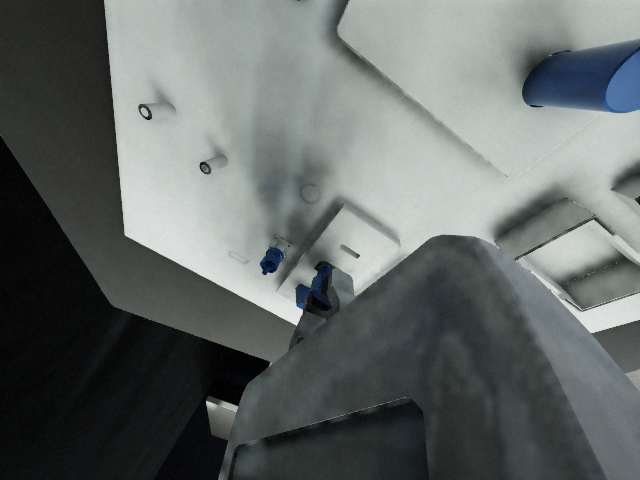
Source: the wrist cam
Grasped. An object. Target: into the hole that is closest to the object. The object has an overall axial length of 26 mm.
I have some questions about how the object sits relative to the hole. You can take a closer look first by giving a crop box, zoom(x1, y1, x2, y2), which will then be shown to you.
zoom(280, 220, 380, 320)
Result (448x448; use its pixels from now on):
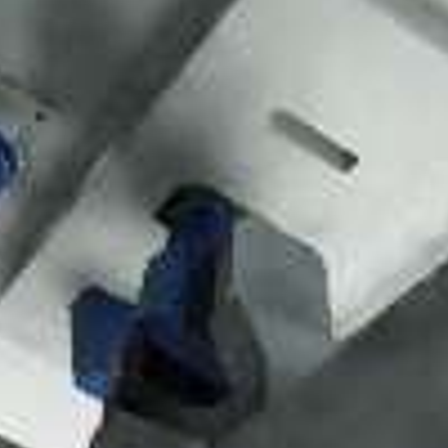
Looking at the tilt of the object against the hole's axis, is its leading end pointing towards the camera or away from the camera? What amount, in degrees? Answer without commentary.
1° away
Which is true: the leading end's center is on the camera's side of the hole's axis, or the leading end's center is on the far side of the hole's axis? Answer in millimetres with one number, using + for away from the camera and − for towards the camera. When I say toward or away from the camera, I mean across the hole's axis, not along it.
-0.1
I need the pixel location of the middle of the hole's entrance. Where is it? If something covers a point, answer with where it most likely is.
[221, 227]
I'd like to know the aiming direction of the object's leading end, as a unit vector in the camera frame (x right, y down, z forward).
[0.14, -0.58, 0.80]
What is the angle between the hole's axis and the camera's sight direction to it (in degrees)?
45
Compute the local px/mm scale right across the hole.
5.4
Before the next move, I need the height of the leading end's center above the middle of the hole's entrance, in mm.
2.2
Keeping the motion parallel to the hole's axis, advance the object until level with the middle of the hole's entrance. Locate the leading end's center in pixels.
[221, 226]
